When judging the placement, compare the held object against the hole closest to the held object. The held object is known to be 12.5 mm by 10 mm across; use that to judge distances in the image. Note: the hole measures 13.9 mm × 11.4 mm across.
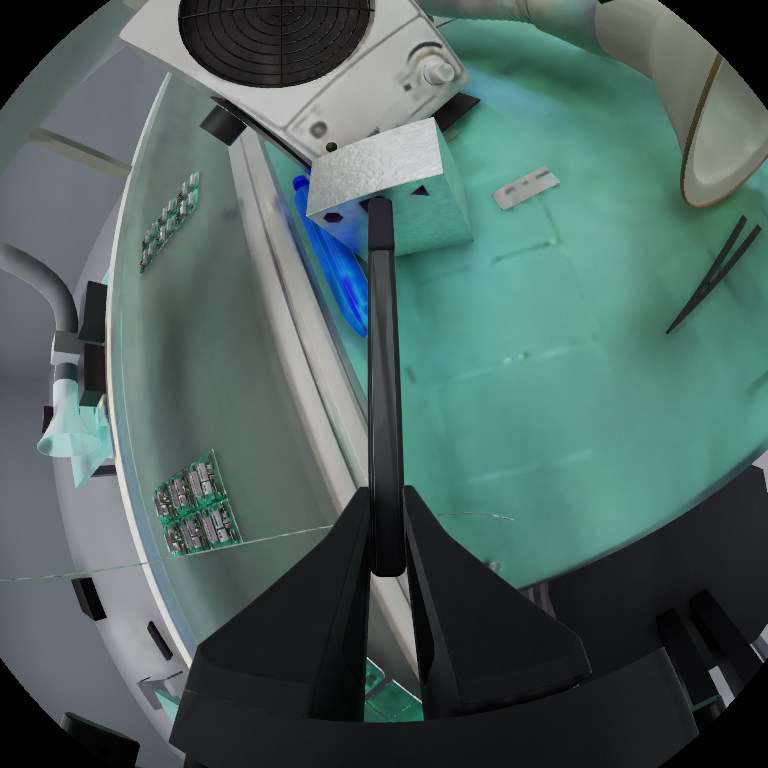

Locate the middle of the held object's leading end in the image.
(380, 203)
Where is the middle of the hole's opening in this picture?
(374, 204)
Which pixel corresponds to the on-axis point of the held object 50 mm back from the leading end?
(381, 273)
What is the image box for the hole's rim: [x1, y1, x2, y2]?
[358, 195, 390, 212]
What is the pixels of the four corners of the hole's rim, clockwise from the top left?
(358, 202), (381, 195), (390, 206), (368, 212)
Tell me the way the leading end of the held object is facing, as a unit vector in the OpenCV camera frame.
[-0.02, -0.94, 0.33]
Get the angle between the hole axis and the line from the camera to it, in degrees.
53.2°
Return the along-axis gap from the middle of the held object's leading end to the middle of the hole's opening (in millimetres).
3.6 mm
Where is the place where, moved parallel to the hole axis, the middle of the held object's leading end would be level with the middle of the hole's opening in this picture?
(380, 198)
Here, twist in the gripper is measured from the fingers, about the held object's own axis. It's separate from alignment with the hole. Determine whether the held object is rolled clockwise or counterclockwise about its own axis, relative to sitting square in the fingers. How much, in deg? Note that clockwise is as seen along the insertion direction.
clockwise, 0.4°
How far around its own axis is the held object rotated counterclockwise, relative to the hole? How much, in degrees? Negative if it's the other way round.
-25.4
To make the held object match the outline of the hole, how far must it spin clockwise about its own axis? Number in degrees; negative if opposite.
-25.4
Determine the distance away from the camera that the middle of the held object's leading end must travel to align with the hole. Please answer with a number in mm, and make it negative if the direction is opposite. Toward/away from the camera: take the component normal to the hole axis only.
5.1
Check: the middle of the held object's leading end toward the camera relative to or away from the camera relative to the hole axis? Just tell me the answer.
toward
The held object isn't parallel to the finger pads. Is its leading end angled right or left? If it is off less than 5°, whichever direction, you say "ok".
ok
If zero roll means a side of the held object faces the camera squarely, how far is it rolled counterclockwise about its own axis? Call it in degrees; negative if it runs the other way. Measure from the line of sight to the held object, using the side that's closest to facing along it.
0.2
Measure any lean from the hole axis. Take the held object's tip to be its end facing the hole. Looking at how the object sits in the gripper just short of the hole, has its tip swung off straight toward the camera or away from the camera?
Its tip has swung 14.3° away from the camera.
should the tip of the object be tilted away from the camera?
no
